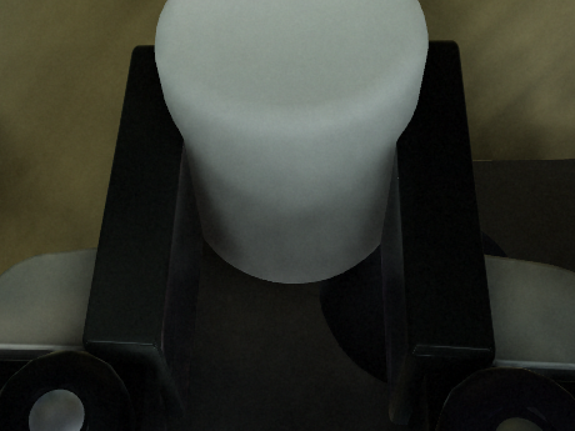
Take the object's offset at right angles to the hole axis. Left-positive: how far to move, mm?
-20 mm
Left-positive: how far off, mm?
20 mm
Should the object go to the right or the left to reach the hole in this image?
The right
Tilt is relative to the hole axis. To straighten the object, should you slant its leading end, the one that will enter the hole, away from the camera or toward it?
away
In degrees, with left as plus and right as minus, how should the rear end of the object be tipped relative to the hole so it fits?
-2°
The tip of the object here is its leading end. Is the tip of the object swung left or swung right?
It's swung right.
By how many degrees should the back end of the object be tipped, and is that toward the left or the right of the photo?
2°, toward the right.
